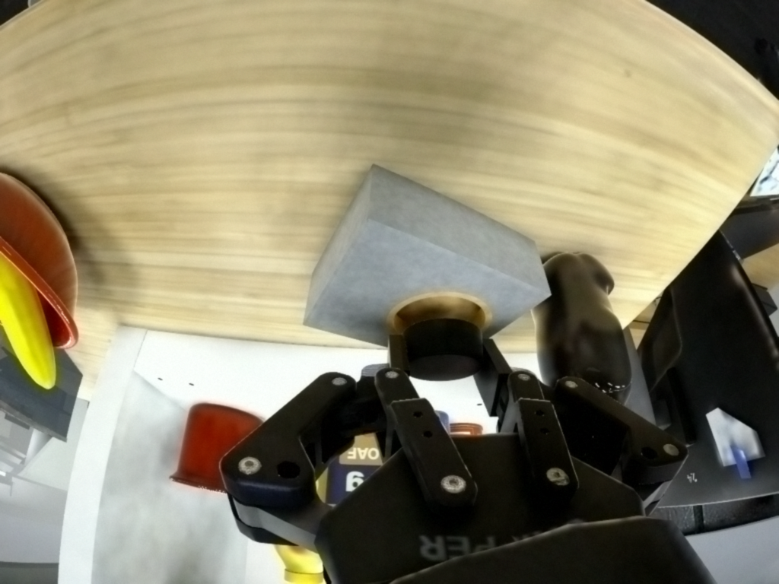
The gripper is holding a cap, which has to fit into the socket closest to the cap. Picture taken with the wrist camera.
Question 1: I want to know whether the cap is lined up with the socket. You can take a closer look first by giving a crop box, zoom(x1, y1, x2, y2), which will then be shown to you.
zoom(370, 250, 520, 400)
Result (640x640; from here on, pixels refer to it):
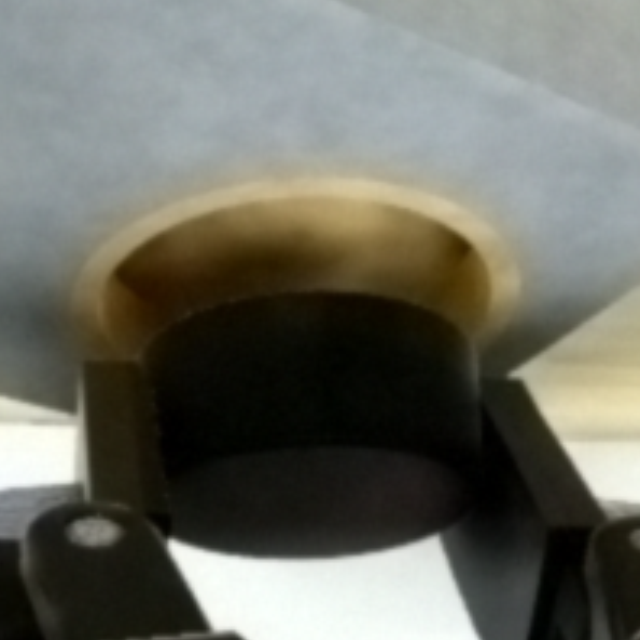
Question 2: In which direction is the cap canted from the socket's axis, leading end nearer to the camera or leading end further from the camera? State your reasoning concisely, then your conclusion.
If it were straight, the cap would be seen about 61° from end-on
It's seen about 65° from end-on
Its rear end leans 65 - 61 = 4° further from the camera, so its leading end points nearer to the camera
Final answer: Nearer
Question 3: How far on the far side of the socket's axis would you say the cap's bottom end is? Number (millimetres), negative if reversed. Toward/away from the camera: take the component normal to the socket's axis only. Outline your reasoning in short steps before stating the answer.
Leading end at (304, 370), socket at (296, 311)
Gap along the axis ≈ 4.1 mm
Pushed straight in, it lands at (302, 338)
Its miss has a component of 28.0 px further from the camera
Scale that way ≈ 4.48 px/mm
Offset = 28.0 / 4.48 = 6.2 mm
Final answer: 6.2
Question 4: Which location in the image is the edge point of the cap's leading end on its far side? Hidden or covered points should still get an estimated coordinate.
(308, 436)
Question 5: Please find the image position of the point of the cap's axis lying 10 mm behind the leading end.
(307, 452)
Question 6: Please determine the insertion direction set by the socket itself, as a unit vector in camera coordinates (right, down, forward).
[0.02, -0.81, 0.59]
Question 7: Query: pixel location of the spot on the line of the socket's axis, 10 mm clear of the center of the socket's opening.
(301, 391)
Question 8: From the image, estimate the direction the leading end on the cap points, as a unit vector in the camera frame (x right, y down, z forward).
[0.03, -0.84, 0.54]
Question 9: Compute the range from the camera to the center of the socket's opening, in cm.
16.7 cm
